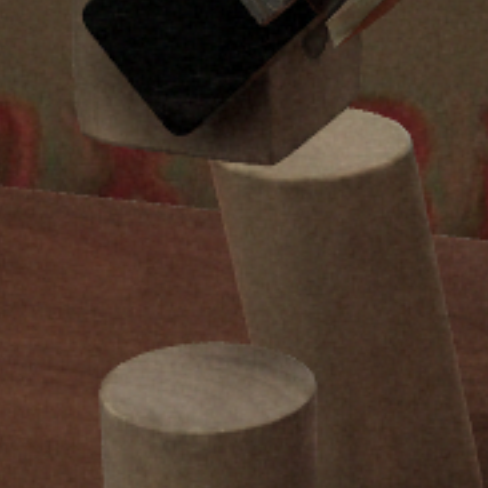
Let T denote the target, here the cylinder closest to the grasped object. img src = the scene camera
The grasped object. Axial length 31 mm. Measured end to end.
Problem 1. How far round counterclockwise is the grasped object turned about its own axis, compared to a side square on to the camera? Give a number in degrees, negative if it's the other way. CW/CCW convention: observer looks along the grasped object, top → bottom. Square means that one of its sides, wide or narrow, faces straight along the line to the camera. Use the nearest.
-26
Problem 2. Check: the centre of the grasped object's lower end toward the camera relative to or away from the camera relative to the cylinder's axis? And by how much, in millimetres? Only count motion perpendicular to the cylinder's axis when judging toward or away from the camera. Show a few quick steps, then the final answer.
Bottom at (218, 120), cylinder at (207, 385)
Gap along the axis ≈ 34.1 mm
Pushed straight on, it lands at (227, 357)
Its miss has a component of 27.4 px away from the camera
Scale that way ≈ 3.13 px/mm
Offset = 27.4 / 3.13 = 8.8 mm
=> Away, 8.8 mm
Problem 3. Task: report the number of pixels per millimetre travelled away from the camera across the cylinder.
3.2
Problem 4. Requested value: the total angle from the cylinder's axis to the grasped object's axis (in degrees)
1 degree
